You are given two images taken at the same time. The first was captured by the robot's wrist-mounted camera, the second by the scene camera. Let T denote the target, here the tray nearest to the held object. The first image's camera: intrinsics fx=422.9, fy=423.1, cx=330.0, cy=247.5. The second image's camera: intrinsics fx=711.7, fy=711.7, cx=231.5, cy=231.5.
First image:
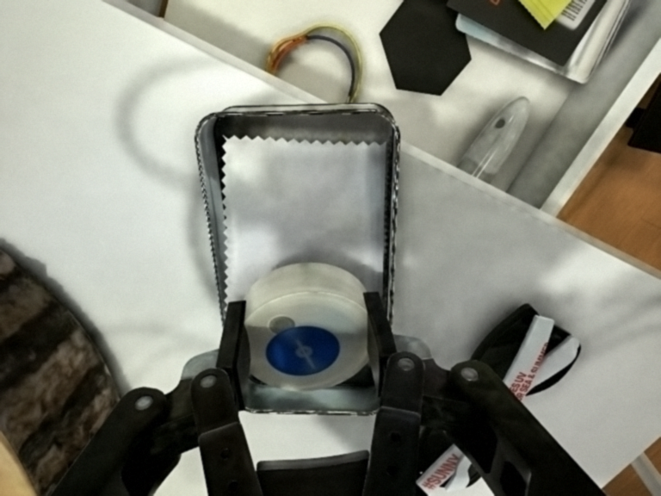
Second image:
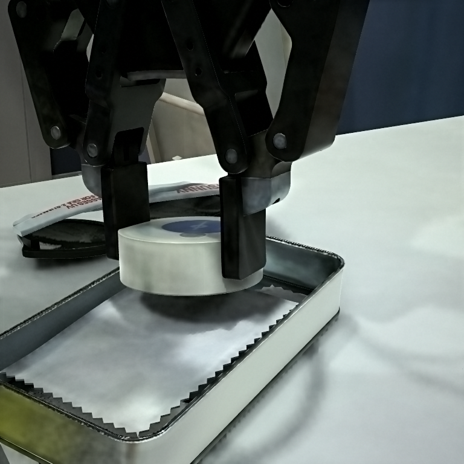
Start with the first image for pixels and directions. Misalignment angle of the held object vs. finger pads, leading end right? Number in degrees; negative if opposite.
-0.6

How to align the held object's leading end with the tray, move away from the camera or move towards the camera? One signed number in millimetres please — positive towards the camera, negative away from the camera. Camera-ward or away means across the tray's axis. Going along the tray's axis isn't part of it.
8.4

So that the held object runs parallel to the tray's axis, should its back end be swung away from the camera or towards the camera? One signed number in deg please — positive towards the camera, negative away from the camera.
7.5

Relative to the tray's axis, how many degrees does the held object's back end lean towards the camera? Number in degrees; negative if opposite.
-7.5
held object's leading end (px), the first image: x=306, y=312
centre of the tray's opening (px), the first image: x=303, y=287
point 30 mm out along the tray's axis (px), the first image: x=294, y=326
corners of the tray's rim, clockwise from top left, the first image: x=193, y=116, x=398, y=112, x=385, y=414, x=237, y=410
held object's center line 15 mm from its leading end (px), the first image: x=308, y=337
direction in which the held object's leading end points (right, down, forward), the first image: [-0.10, -0.55, 0.83]
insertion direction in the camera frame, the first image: [0.06, -0.41, 0.91]
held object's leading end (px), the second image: x=191, y=277
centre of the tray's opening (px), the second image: x=181, y=301
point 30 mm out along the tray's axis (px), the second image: x=182, y=230
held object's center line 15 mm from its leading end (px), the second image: x=191, y=240
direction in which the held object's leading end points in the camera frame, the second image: [0.01, 0.98, 0.19]
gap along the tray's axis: 6.4 mm
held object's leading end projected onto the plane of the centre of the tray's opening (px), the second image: x=191, y=291
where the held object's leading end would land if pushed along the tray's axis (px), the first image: x=308, y=304
